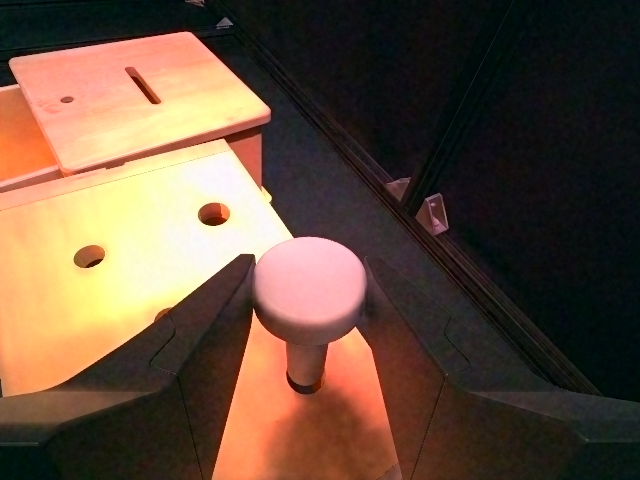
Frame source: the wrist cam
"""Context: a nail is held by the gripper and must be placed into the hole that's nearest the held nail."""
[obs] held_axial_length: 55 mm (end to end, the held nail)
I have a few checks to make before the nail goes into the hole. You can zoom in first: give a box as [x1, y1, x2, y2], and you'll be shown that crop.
[250, 270, 400, 420]
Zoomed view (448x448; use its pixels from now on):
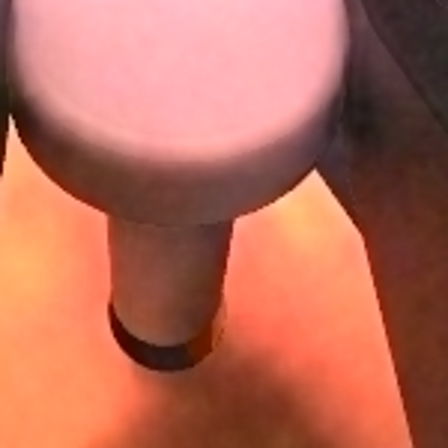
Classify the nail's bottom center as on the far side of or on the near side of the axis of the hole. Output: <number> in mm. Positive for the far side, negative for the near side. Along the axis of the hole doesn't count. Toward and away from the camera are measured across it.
-0.4
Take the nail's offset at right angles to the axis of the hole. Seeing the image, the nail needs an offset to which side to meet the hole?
The right
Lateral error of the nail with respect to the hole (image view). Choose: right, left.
Left
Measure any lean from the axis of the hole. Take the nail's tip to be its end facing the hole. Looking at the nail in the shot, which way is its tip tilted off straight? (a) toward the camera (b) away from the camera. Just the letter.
a
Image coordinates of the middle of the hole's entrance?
(167, 309)
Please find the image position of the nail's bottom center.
(166, 293)
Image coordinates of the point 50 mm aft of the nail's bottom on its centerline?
(178, 46)
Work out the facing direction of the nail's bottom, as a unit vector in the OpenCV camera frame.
[-0.05, 0.73, 0.69]
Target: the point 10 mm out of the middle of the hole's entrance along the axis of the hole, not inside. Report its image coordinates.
(175, 285)
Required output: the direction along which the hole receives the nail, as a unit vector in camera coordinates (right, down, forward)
[-0.14, 0.60, 0.79]
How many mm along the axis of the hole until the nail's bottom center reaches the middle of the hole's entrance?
7.2 mm
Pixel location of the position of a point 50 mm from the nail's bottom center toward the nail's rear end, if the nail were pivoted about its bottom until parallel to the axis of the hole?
(223, 120)
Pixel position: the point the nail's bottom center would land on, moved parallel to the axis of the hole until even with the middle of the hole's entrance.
(161, 310)
